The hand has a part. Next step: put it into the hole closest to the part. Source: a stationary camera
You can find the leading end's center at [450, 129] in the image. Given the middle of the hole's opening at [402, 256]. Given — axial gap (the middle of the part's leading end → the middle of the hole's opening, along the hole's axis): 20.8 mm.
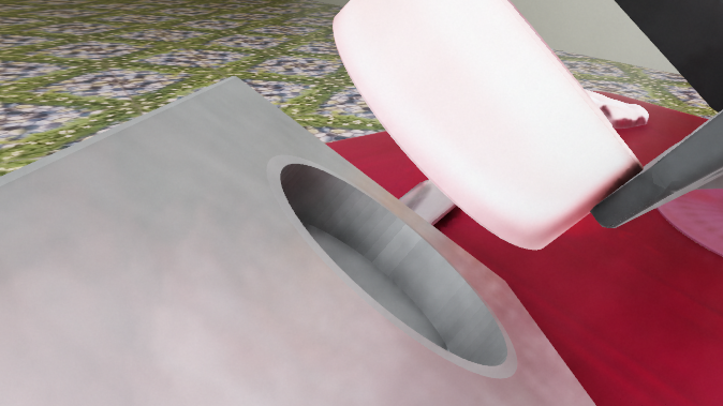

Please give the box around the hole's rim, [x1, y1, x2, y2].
[280, 163, 507, 366]

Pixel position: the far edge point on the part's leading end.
[475, 116]

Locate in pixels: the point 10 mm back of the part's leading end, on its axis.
[500, 85]

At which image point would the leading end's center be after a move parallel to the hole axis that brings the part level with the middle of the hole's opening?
[359, 232]

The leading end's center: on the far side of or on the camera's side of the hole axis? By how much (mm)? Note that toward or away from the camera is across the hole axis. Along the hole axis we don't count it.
5.7 mm to the camera's side

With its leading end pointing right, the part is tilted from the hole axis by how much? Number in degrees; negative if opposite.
-8

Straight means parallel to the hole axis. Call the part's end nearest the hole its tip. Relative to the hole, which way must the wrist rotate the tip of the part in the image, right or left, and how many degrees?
Right, 8 degrees

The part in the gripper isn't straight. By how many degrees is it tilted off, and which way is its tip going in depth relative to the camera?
15°, tip away from the camera

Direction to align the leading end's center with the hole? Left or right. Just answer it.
right
